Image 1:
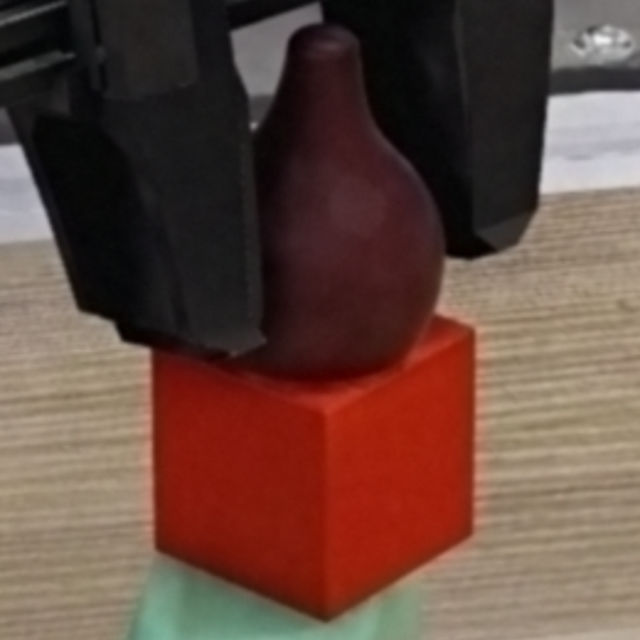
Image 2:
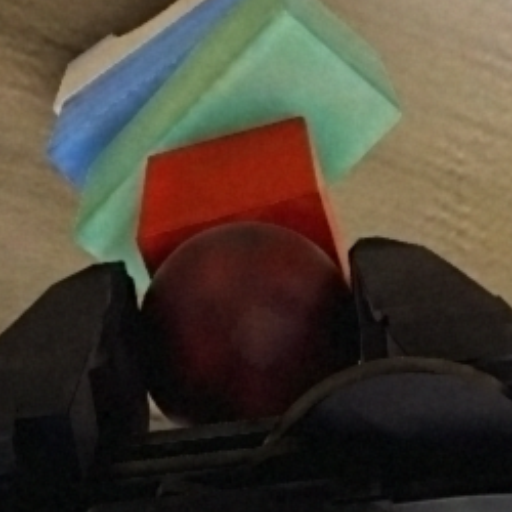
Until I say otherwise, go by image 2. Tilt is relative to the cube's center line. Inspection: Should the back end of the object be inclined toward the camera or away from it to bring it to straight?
The back end should be inclined 5.1° toward the camera.

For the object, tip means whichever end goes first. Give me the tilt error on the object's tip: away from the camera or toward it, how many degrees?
Toward the camera, 5.1°

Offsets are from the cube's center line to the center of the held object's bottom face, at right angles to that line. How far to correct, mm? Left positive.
-0.6 mm

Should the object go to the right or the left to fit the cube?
It should go to the right.

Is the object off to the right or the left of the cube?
It's off to the left.
